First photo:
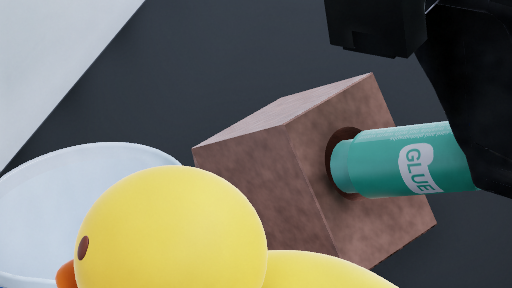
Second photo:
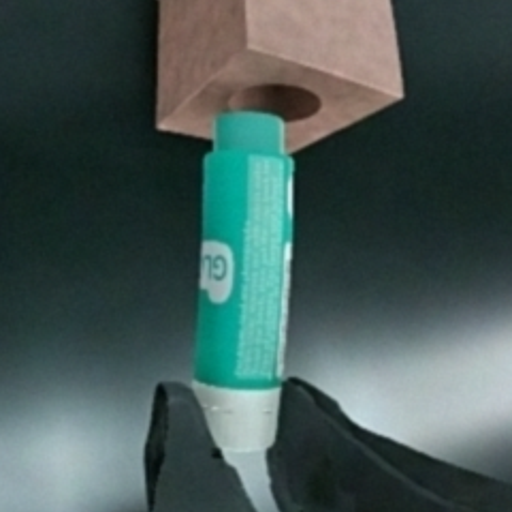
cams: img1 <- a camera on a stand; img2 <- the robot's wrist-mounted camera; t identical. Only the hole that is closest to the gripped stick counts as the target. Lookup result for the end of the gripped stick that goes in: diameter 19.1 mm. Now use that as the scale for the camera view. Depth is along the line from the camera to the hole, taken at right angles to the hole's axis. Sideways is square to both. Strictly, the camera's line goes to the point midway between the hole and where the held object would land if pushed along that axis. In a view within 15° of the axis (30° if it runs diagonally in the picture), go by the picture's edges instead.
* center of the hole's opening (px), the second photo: (275,104)
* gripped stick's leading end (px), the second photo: (248,121)
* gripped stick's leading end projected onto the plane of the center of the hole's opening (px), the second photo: (248,94)
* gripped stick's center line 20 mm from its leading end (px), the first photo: (402,161)
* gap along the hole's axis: 6 mm
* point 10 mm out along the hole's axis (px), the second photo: (276,146)
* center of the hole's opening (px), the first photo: (353,163)
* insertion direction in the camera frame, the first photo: [-0.63, 0.16, 0.76]

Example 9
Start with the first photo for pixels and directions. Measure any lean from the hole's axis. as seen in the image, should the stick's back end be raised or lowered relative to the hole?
it should be raised.

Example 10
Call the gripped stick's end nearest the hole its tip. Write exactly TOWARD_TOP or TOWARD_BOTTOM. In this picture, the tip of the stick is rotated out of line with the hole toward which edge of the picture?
TOWARD_TOP
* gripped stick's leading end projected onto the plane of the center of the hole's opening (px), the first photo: (333,170)
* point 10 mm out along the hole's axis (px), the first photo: (376,158)

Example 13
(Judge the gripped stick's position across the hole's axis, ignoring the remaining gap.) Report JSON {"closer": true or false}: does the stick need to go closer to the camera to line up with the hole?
{"closer": false}
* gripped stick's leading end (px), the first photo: (348,166)

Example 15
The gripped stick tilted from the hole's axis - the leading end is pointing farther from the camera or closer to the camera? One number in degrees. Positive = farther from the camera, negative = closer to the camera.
-5

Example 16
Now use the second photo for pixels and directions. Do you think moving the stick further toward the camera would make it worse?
Yes

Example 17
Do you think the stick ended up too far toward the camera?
Yes
